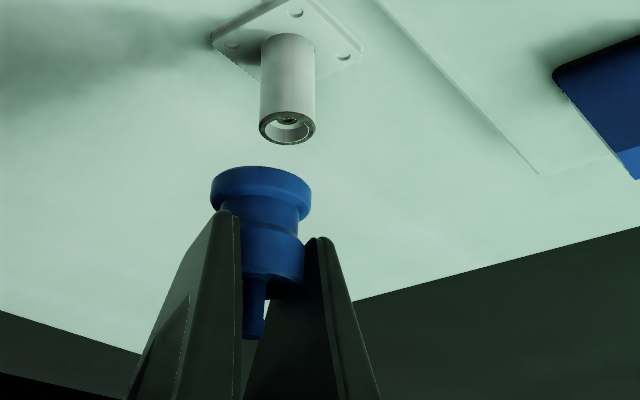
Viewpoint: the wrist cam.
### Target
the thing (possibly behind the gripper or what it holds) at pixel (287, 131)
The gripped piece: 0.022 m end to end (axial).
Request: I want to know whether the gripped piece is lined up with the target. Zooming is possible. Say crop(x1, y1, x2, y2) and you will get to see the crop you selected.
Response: crop(70, 70, 380, 380)
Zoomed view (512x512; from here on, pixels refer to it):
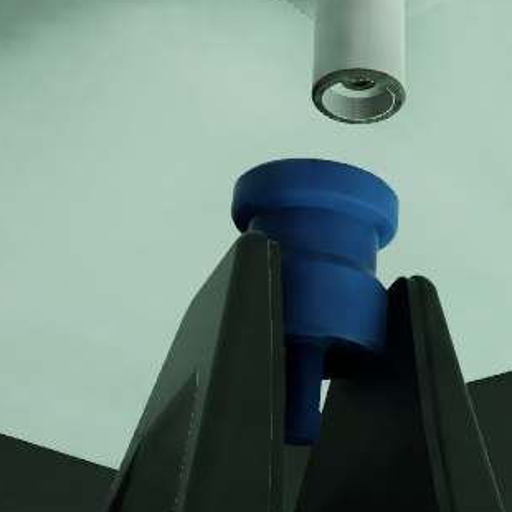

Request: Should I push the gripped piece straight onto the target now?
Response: Not yet. Swing the gripped piece's rear end 3° right and 4° towards the camera, pivoting on its leading end. Move the gripped piece 3 mm right and 3 mm towards the camera. Then push it straight on.

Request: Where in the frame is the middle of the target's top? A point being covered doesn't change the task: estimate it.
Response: x=358, y=100

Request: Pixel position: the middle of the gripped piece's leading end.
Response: x=317, y=193

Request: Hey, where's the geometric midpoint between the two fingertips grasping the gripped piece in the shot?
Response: x=316, y=294

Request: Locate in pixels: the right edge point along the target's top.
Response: x=406, y=101

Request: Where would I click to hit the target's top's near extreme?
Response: x=359, y=73

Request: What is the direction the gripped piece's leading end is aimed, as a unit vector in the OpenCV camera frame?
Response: [0.04, -0.91, 0.42]

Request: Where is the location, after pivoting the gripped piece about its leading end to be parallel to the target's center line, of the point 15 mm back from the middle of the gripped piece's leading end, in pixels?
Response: x=312, y=352

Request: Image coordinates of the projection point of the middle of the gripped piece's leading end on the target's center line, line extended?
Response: x=357, y=179

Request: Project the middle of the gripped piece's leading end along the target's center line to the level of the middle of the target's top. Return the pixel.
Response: x=319, y=115
